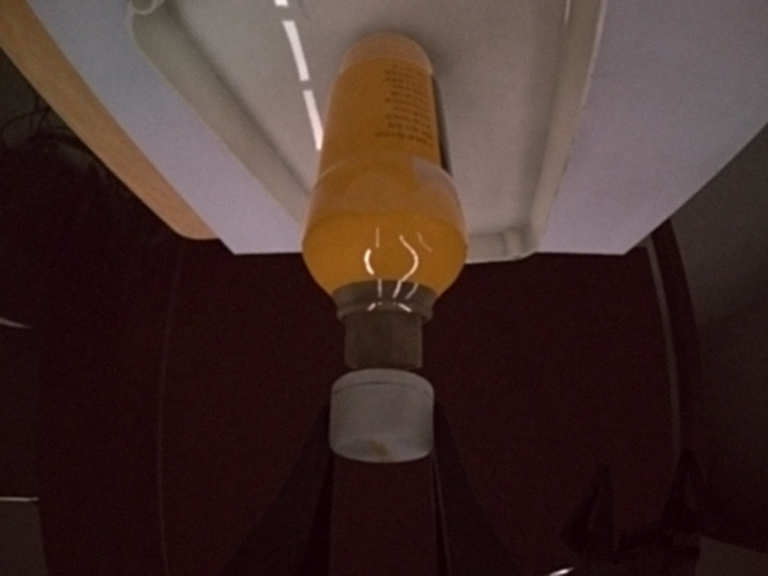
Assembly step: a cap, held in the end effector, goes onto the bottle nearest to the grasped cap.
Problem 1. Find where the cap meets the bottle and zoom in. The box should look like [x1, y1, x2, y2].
[310, 340, 470, 500]
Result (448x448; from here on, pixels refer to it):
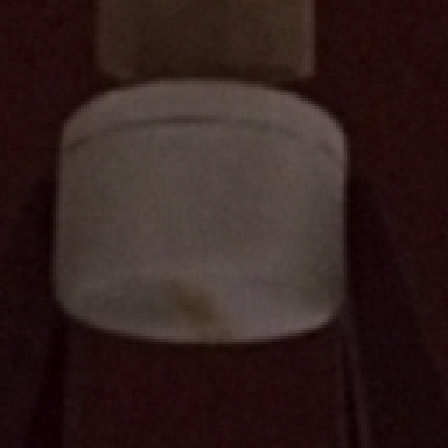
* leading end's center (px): (203,146)
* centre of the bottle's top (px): (207,74)
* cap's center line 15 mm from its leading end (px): (200,273)
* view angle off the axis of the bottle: 84 deg
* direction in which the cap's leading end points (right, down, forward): [0.02, -0.75, 0.66]
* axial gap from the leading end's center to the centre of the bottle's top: 8.8 mm
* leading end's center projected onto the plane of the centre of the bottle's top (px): (204,68)
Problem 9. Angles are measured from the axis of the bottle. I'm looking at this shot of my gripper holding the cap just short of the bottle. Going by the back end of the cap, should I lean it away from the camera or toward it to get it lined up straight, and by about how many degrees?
Away from the camera, 22°
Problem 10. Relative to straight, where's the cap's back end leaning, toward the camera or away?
It's leaning toward the camera.
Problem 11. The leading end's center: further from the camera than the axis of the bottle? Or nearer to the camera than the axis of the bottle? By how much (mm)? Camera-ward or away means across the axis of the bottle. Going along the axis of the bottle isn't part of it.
Unclear from this view: probably between 12.0 mm nearer and 1.0 mm further. I'd look again from closer, or from another side.
